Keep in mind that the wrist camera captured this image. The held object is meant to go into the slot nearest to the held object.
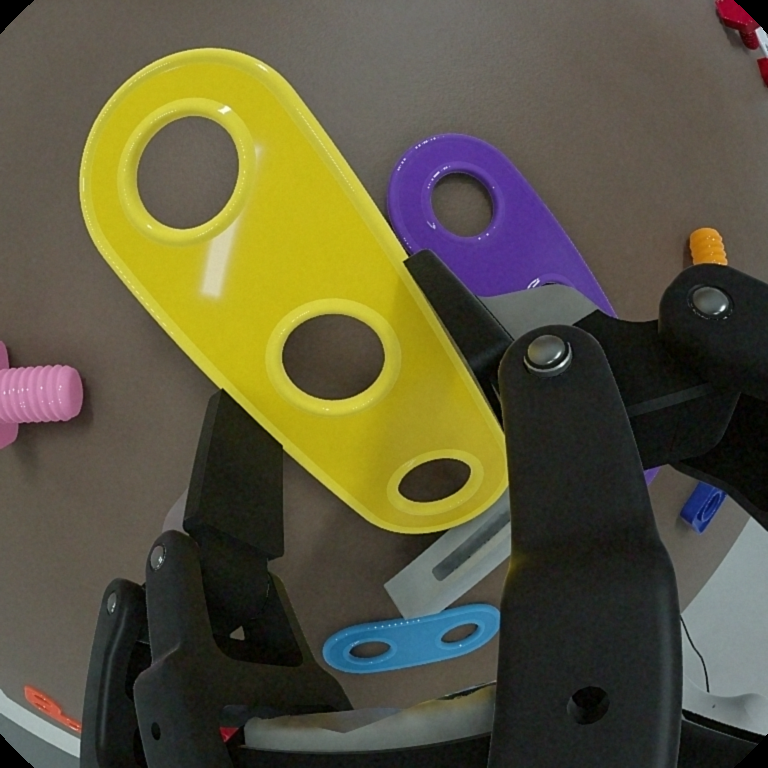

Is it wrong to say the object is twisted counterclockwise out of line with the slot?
Yes
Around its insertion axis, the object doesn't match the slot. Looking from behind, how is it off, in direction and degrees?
Clockwise by 16°
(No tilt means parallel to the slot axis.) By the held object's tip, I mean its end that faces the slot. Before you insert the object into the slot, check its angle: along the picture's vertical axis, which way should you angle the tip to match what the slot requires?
Up
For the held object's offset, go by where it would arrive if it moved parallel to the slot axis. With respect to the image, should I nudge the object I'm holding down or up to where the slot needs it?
down
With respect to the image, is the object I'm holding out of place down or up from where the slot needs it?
up
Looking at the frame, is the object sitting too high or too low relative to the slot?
Too high
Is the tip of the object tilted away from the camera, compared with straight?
No
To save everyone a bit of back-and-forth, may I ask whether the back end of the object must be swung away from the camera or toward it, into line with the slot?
Toward
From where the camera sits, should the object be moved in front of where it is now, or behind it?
in front
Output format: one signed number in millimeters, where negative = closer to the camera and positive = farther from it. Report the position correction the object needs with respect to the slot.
-8.6
